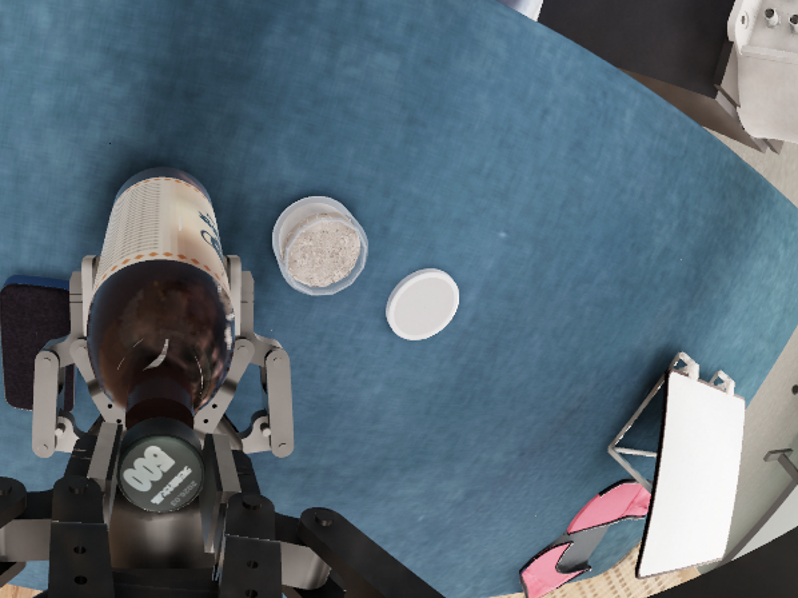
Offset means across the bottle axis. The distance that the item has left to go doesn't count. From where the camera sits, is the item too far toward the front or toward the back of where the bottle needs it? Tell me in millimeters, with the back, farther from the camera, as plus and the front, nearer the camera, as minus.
+4.5 mm

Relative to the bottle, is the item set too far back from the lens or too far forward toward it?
Too far back from the lens, 4.5 mm.

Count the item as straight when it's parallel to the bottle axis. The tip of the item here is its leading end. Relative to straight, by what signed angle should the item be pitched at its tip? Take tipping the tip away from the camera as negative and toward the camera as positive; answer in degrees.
+22°

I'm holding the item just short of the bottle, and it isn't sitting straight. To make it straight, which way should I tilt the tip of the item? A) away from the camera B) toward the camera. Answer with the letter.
B
